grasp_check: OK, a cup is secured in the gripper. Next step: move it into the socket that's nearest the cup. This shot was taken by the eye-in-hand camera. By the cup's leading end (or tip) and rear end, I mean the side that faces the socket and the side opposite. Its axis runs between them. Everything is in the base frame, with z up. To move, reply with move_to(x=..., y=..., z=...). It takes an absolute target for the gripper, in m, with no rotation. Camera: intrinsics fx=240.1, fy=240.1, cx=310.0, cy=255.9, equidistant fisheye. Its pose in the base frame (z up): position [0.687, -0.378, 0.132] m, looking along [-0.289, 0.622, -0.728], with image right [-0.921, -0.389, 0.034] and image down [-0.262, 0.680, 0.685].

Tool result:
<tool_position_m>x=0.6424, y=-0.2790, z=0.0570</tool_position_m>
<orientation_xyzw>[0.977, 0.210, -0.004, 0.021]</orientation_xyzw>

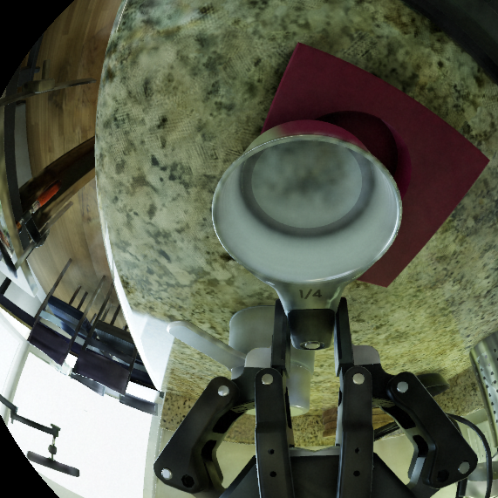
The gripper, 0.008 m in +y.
move_to(x=0.6424, y=-0.2710, z=0.0570)
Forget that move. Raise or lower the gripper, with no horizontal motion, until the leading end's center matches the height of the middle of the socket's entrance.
move_to(x=0.6424, y=-0.2790, z=0.0490)
